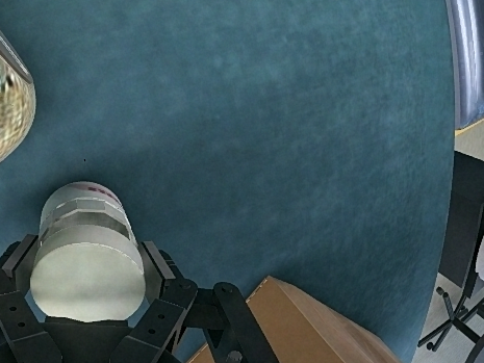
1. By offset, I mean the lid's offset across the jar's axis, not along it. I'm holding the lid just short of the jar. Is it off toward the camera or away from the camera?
It's off away from the camera.

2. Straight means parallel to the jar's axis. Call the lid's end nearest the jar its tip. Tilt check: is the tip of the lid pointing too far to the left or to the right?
right

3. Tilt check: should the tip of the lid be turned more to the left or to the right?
left

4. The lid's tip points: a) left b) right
b

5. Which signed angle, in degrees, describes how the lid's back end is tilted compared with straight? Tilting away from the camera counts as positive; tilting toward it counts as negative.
+7.0°
